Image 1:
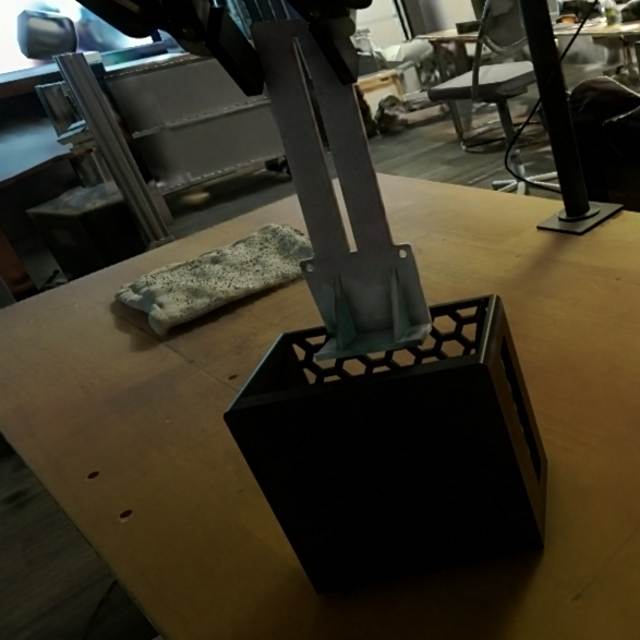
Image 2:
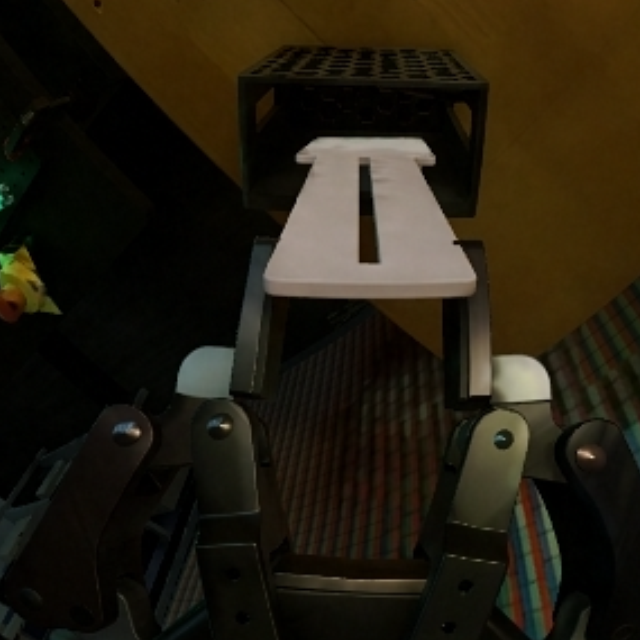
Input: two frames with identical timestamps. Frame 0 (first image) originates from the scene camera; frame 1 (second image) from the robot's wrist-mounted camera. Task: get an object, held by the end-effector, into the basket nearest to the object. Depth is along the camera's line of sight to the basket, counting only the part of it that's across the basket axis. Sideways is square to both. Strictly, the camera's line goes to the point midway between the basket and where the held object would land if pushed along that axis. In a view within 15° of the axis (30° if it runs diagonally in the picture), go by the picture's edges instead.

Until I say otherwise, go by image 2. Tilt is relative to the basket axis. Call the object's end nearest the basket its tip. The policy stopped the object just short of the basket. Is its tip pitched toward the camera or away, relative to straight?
Its tip is pitched away from the camera.
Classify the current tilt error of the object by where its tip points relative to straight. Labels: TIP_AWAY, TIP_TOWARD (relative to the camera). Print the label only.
TIP_AWAY
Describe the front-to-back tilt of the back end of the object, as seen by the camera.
Leaning toward the camera
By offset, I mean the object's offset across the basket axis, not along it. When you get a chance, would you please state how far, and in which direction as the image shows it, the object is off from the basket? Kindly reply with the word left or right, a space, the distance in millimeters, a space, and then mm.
right 5.9 mm
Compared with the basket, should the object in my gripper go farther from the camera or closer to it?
It should go closer to the camera.
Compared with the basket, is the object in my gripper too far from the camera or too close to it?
It's too far from the camera.
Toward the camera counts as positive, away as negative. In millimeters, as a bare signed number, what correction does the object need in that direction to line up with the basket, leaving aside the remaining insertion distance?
8.9
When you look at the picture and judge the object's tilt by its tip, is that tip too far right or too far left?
The tip is too far left.
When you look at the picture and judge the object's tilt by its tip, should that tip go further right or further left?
The tip should go further right.
